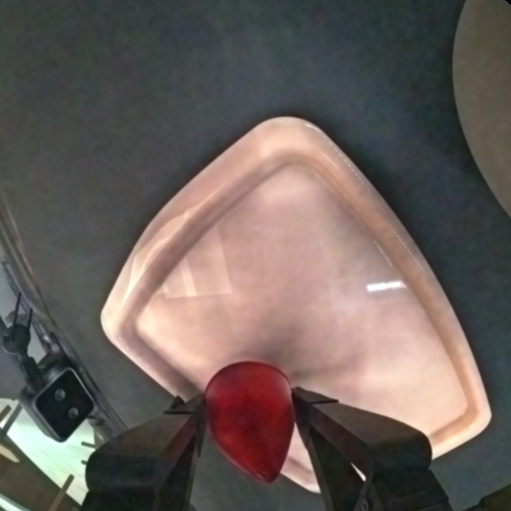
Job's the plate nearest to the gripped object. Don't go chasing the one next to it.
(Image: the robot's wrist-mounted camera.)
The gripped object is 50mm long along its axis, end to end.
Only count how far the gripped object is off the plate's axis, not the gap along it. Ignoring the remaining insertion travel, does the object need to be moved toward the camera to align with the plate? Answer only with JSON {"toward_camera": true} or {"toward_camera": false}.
{"toward_camera": false}
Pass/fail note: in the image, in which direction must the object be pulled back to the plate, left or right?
Right
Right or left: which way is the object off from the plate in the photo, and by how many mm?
Left, 35 mm
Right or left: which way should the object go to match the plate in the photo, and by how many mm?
Right, 35 mm
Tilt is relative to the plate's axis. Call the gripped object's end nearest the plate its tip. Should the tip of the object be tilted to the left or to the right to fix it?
The tip should be tilted to the right.
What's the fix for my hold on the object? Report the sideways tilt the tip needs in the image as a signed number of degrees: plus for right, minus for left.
14.5°
